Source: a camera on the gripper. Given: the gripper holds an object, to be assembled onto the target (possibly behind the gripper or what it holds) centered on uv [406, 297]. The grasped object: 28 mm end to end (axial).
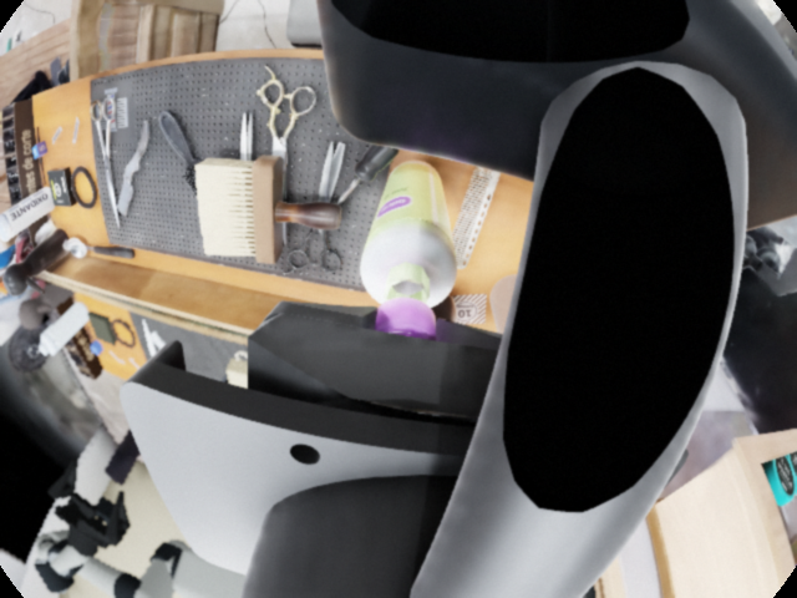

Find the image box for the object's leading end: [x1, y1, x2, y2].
[374, 295, 435, 338]
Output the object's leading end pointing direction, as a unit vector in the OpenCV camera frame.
[0.06, -0.68, 0.73]
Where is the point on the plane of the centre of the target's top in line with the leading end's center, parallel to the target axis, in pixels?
(406, 297)
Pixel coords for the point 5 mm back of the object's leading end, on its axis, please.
(404, 326)
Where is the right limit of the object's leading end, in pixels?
(435, 320)
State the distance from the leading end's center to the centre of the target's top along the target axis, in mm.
15.9 mm
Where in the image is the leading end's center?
(404, 318)
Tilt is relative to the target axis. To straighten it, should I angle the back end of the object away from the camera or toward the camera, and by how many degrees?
Toward the camera, 7 degrees
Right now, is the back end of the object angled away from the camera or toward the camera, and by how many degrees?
Away from the camera, 7 degrees
